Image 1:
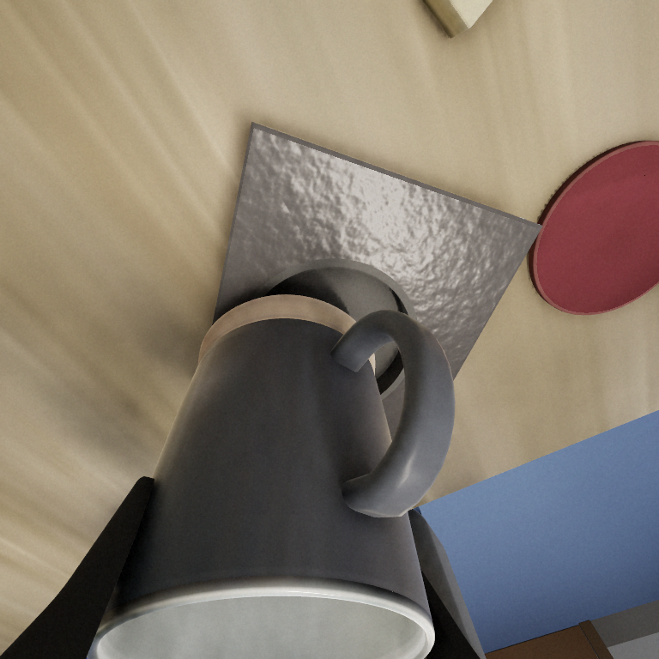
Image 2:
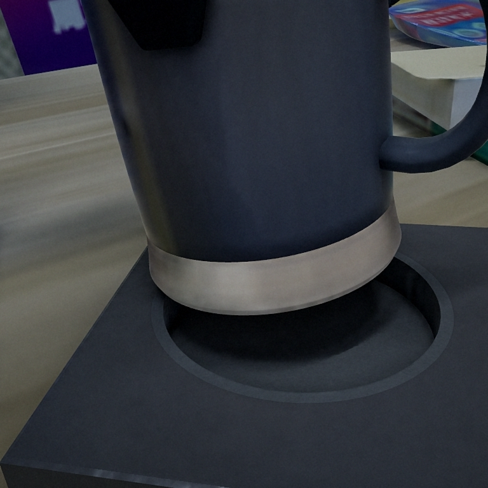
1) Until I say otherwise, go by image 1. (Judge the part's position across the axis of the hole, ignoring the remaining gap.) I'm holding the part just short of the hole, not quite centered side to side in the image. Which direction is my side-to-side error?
Leftward.
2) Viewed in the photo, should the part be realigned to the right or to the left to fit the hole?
Right
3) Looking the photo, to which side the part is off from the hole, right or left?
Left
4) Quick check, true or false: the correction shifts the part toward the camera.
True
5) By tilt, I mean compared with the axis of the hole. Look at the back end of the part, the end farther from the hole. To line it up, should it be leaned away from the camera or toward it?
Toward it
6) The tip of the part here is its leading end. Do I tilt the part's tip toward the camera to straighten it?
No.
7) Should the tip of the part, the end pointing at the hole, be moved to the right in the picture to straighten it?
No
